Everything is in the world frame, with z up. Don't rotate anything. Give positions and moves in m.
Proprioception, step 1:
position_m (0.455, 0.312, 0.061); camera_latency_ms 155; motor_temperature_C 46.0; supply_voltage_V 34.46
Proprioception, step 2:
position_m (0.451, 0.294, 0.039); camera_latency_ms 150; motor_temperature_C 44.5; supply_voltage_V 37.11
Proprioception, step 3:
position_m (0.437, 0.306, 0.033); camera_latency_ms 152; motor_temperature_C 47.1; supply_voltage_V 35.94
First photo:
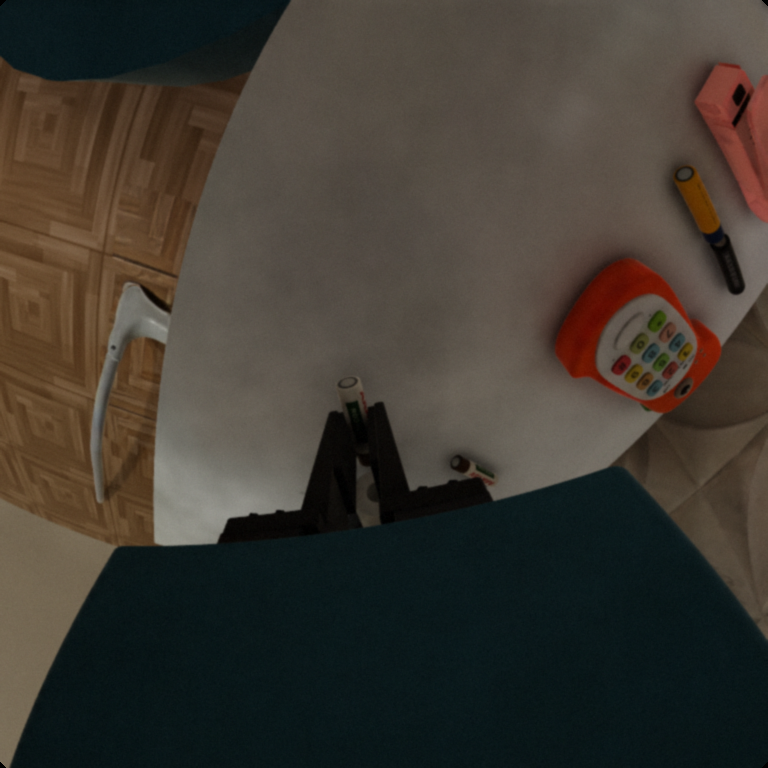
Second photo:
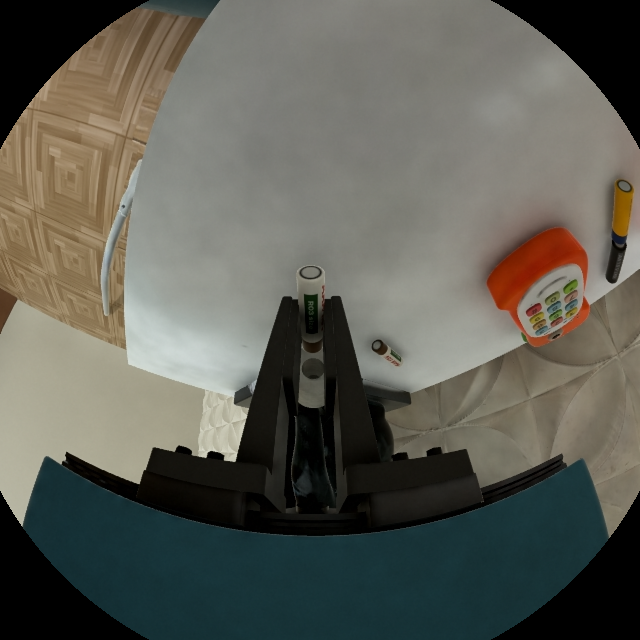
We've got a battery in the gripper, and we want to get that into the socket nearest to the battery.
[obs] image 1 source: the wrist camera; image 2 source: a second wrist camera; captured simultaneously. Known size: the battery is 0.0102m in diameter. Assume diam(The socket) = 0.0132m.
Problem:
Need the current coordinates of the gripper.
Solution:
(0.437, 0.306, 0.033)
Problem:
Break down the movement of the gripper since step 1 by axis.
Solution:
(-0.018, -0.006, -0.028)
